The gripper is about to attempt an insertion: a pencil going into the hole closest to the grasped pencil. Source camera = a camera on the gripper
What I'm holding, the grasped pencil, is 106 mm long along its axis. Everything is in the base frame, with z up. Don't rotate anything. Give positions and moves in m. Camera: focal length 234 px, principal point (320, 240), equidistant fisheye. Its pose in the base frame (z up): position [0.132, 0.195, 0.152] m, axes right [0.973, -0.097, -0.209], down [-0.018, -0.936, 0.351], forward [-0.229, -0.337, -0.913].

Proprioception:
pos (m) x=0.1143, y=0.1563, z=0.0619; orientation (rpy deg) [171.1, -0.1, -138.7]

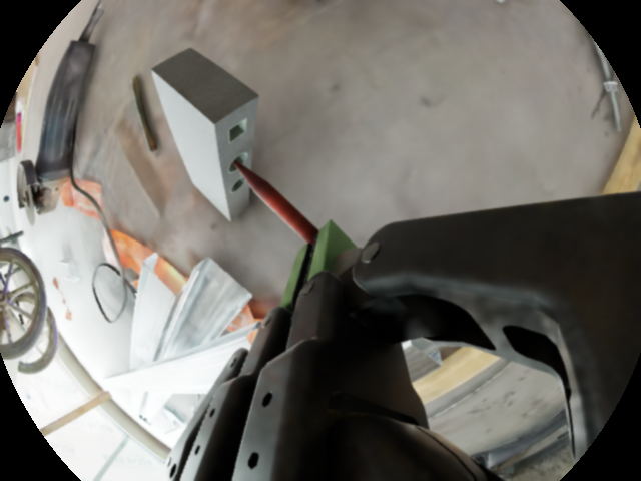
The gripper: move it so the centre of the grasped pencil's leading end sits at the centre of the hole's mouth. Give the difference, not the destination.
x=-0.0012, y=-0.0009, z=-0.0050
